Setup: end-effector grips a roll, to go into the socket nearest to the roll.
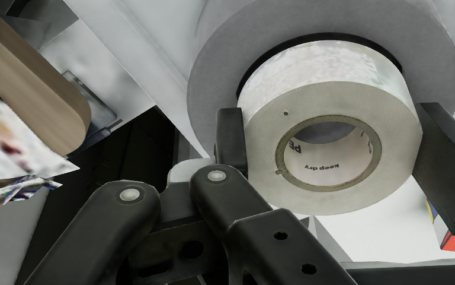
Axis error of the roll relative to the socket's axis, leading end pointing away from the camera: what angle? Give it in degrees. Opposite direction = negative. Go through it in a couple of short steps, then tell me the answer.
If it were straight, the roll would be seen about 40° from end-on
It's seen about 39° from end-on
Its tail end leans 40 - 39 = 1° closer to the camera, so its leading end points farther from the camera
Answer: +1
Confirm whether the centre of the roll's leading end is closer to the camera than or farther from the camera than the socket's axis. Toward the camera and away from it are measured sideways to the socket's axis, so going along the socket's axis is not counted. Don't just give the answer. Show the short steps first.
Leading end at (321, 113), socket at (320, 107)
Gap along the axis ≈ 8.2 mm
Pushed straight in, it lands at (319, 97)
Its miss has a component of 10.1 px closer to the camera
Scale that way ≈ 2.33 px/mm
Offset = 10.1 / 2.33 = 4.3 mm
Answer: closer
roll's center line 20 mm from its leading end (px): (328, 155)
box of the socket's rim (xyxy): [234, 32, 409, 168]
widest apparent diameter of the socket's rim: 176 px
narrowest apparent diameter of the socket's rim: 134 px
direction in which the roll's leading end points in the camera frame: [0.03, -0.67, 0.75]
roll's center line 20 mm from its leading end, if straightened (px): (327, 156)
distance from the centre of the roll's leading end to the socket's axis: 4.4 mm
